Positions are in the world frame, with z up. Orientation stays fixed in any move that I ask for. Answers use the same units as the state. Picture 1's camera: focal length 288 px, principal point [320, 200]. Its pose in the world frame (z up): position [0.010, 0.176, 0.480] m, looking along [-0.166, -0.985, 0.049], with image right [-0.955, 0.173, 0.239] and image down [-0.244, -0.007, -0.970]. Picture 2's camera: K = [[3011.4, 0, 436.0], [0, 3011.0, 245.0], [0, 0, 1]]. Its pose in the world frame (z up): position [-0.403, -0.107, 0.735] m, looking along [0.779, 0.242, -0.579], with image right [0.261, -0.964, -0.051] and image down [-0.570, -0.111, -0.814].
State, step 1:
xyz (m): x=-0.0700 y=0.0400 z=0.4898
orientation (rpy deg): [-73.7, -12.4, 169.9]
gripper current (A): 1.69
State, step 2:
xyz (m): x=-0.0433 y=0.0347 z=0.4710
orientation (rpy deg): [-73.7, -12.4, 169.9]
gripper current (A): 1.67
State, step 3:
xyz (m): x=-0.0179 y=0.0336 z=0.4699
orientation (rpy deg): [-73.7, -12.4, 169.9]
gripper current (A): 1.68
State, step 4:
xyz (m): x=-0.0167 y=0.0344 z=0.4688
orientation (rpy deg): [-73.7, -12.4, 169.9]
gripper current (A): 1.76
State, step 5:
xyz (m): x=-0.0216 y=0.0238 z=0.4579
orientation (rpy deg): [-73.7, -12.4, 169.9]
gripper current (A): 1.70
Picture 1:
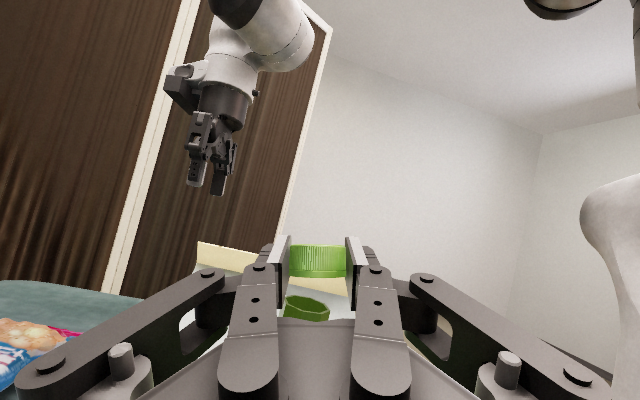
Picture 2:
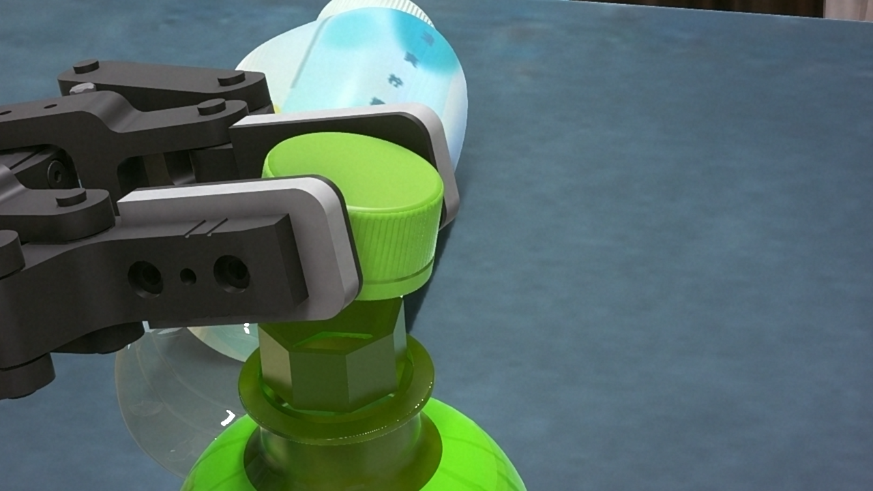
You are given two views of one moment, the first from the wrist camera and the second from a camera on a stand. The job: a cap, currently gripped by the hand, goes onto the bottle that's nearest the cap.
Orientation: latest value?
[-73.7, -12.4, 169.9]

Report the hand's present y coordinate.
0.0238 m

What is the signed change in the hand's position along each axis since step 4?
x=-0.0049 y=-0.0106 z=-0.0109
